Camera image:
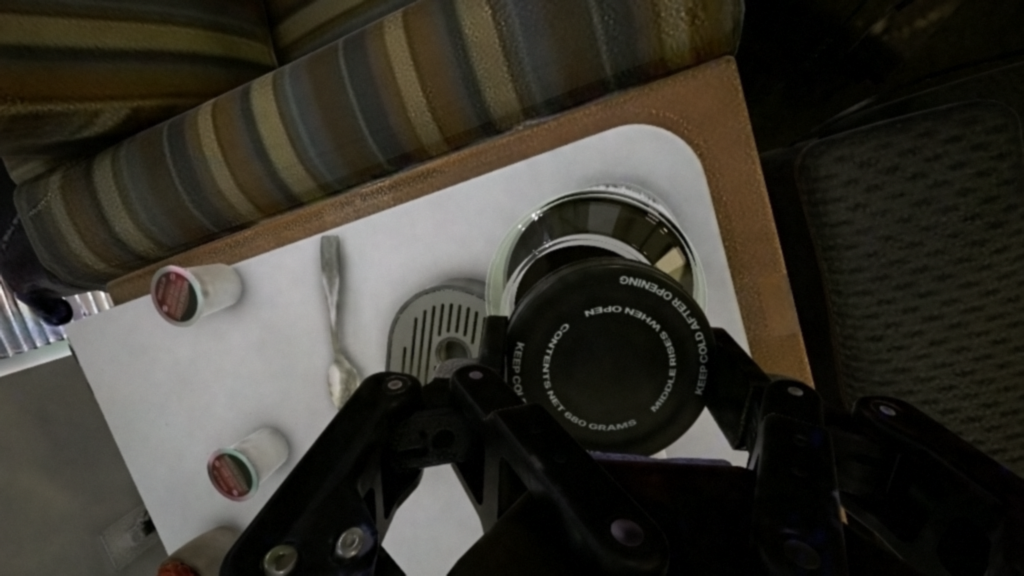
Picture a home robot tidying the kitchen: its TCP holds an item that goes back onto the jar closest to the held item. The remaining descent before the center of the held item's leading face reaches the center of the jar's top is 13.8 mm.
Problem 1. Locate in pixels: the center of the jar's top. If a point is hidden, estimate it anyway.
(581, 324)

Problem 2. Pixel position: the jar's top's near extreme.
(604, 241)

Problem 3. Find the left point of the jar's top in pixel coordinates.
(500, 300)

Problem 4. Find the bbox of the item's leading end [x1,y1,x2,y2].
[500, 256, 708, 452]

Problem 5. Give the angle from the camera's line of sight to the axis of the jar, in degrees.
18 degrees

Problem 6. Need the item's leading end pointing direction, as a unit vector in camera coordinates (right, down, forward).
[0.00, -0.23, 0.97]

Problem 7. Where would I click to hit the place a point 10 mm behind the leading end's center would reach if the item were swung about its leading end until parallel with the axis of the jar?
(601, 370)

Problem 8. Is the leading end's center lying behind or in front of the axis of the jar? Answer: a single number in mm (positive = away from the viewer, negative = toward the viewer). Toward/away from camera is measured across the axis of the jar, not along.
4.8

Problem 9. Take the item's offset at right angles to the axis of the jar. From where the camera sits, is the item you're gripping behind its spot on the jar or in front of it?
Behind

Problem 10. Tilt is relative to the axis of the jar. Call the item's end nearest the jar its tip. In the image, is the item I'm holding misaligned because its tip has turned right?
No
